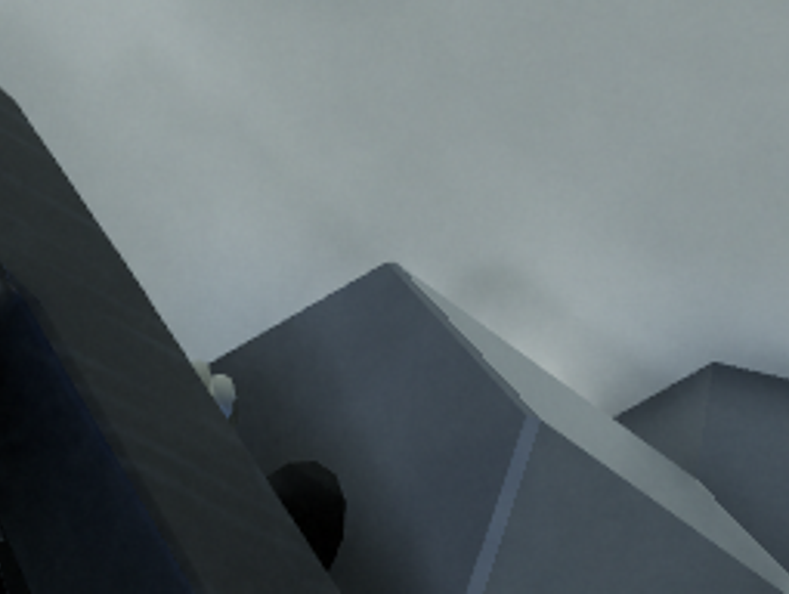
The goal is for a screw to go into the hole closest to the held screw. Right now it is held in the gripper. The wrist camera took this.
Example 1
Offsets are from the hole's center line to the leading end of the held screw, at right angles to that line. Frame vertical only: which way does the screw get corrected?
Toward the bottom
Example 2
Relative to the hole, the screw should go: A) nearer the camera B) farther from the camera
A
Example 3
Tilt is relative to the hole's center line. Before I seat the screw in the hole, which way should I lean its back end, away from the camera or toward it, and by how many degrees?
Toward the camera, by 5 degrees.
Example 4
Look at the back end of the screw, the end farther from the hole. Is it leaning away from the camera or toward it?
Away
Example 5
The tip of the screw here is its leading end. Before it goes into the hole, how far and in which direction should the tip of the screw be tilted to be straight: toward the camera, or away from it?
5° away from the camera
